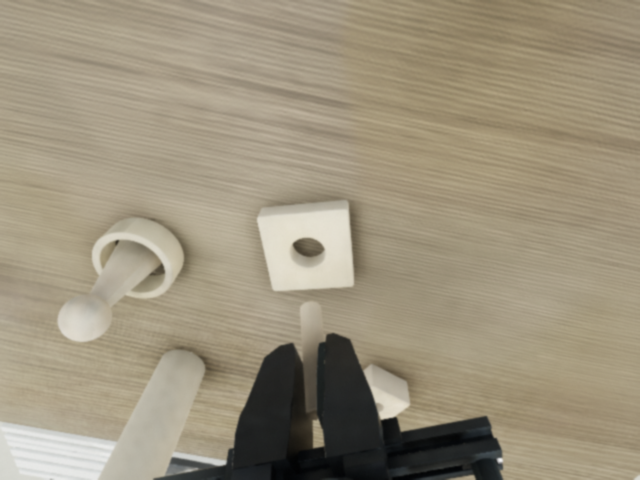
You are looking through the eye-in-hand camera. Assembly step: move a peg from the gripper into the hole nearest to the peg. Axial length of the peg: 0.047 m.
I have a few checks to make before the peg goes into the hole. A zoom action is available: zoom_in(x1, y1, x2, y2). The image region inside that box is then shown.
zoom_in(220, 200, 410, 390)
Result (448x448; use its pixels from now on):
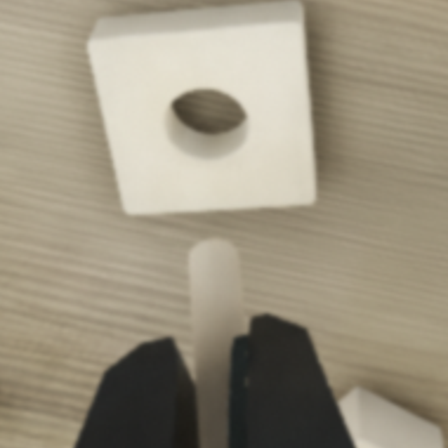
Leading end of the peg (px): [213, 252]
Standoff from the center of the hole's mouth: 32.2 mm
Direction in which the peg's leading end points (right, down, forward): [-0.08, -0.66, 0.75]
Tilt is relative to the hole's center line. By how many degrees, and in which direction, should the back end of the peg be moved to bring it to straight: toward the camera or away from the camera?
8.7°, toward the camera
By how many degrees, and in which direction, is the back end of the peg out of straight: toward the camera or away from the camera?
8.7°, away from the camera
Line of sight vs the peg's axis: 51.3°
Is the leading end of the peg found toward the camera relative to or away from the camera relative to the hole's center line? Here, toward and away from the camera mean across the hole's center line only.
Away
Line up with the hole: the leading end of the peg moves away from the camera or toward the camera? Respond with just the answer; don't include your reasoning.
Toward
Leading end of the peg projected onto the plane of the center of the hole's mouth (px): [226, 150]
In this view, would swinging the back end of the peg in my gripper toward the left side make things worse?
No
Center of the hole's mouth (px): [206, 126]
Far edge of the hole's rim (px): [201, 160]
